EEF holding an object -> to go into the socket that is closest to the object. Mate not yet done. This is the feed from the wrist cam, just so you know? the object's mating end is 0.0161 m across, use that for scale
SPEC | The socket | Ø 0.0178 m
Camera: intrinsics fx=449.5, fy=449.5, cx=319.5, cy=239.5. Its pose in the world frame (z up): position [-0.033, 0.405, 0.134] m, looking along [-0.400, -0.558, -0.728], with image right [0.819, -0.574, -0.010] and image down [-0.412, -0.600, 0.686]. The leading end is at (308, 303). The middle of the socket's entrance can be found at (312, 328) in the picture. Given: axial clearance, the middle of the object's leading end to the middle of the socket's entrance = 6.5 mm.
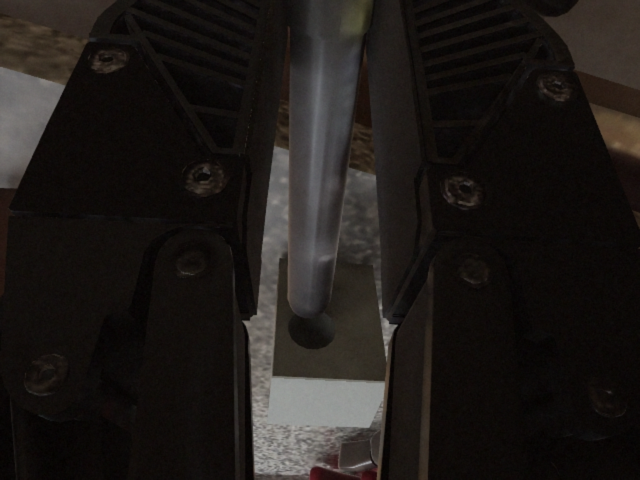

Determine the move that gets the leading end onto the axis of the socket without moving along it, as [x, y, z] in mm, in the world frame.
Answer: [1.6, -1.4, 6.5]
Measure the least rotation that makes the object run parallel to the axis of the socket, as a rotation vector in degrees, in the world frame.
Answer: [-1, 1, -4]
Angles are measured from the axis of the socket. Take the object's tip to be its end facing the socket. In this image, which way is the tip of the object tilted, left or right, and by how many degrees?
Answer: Right, 4 degrees
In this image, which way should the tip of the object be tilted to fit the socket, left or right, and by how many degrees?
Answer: Left, 4 degrees
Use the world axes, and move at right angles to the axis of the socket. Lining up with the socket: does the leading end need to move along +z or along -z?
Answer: +z
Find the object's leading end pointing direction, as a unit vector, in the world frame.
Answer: [-0.62, -0.78, -0.02]
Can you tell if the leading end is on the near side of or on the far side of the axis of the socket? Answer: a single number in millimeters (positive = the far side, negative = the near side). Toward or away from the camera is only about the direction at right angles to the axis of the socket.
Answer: 6.2
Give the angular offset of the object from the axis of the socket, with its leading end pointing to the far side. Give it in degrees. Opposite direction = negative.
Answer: 1
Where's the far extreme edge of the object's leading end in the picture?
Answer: (311, 288)
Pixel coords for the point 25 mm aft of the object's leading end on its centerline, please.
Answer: (312, 256)
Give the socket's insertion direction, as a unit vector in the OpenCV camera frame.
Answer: [-0.13, 0.72, 0.68]
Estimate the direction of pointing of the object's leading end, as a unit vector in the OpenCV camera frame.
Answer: [-0.06, 0.71, 0.70]
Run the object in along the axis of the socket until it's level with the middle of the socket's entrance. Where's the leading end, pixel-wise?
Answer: (306, 313)
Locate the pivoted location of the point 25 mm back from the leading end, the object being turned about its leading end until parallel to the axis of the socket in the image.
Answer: (317, 256)
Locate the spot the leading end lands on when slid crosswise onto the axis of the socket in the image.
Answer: (314, 317)
